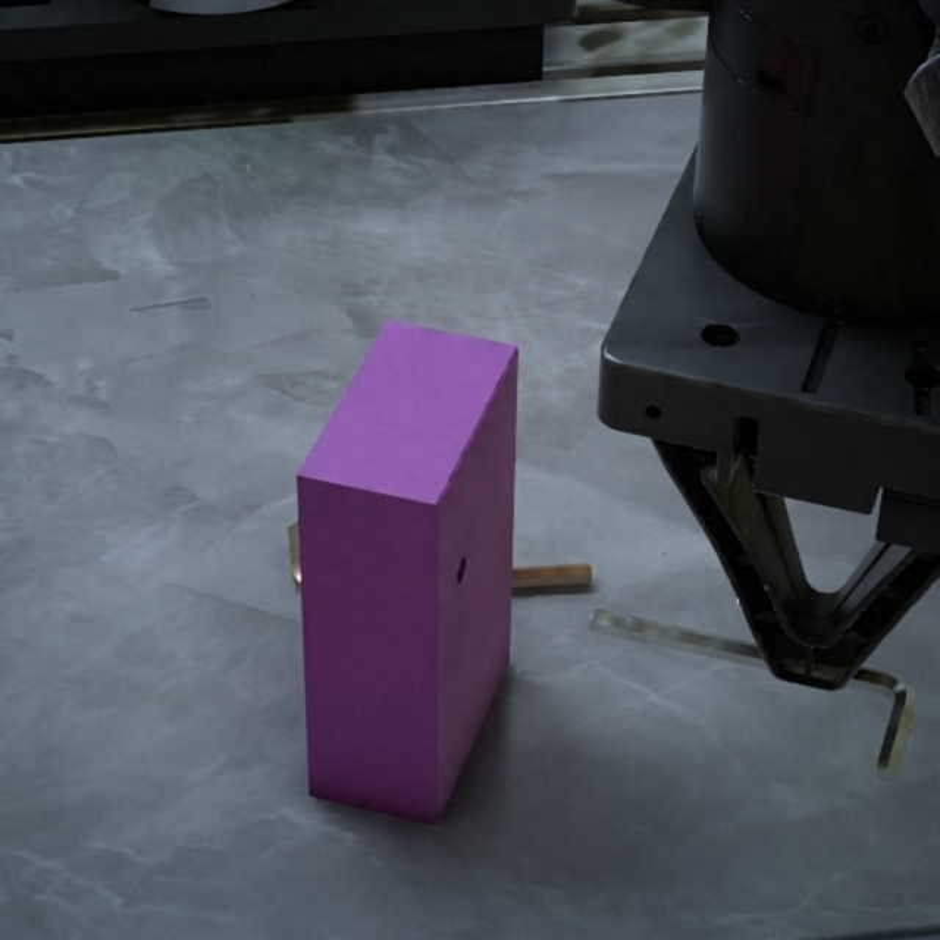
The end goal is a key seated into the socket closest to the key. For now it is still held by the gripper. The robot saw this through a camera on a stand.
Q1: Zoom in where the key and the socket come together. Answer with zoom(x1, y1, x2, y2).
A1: zoom(310, 310, 800, 800)
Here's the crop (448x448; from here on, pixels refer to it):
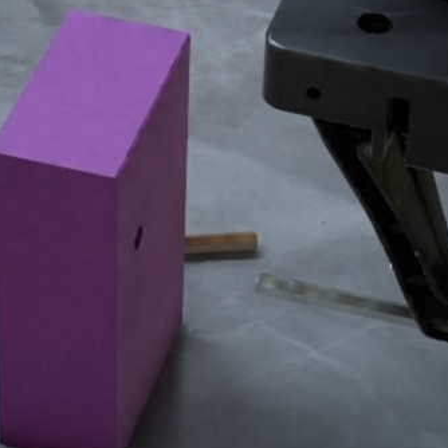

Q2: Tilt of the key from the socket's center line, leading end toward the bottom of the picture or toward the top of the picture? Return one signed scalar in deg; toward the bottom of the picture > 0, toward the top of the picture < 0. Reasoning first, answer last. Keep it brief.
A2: Leading end at (257, 282)
30 mm back along its center line: (400, 315)
If it were straight, that would be at (400, 314)
The difference has a component of 0.7 px toward the bottom of the picture
At about 4.97 px/mm, that's 0.7 / 4.97 = 0.1 mm
Its tail end leans asin(0.1 / 30) = 0° that way
Answer: 0

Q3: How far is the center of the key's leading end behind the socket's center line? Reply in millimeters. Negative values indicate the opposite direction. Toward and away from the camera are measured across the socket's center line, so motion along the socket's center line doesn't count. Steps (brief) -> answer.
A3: Leading end at (257, 282), socket at (138, 238)
Gap along the axis ≈ 28.0 mm
Pushed straight in, it lands at (127, 254)
Its miss has a component of 7.6 px toward the viewer
Scale that way ≈ 1.08 px/mm
Offset = 7.6 / 1.08 = 7.0 mm
Answer: -7.0

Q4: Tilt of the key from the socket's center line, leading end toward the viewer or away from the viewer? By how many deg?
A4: Away, 1 degree

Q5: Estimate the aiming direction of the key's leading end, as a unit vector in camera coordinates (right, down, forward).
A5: [-0.95, -0.20, 0.24]
